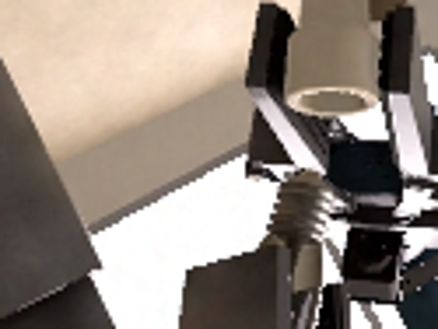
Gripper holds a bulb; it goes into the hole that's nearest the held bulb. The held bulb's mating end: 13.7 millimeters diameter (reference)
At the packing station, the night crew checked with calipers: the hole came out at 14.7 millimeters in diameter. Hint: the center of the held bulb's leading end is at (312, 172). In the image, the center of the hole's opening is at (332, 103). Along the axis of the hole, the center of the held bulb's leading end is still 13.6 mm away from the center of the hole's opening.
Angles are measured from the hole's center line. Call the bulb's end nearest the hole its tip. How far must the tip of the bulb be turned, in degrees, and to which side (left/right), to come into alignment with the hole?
12 degrees, left
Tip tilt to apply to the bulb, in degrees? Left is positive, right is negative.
+12°
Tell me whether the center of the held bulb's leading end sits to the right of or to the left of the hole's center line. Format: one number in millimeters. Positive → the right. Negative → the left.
-4
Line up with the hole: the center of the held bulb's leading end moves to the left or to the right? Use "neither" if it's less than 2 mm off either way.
right
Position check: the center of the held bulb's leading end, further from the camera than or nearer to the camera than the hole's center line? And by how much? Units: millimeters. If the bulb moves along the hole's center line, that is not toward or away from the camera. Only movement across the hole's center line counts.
Unclear from this view: somewhere between 2 mm further and 13 mm further. I'd look again from closer, or from another side.
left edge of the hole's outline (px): (298, 102)
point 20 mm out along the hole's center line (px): (329, 192)
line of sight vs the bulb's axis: 71 degrees
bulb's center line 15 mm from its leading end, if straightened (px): (310, 238)
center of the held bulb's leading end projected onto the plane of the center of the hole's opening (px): (314, 116)
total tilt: 14 degrees
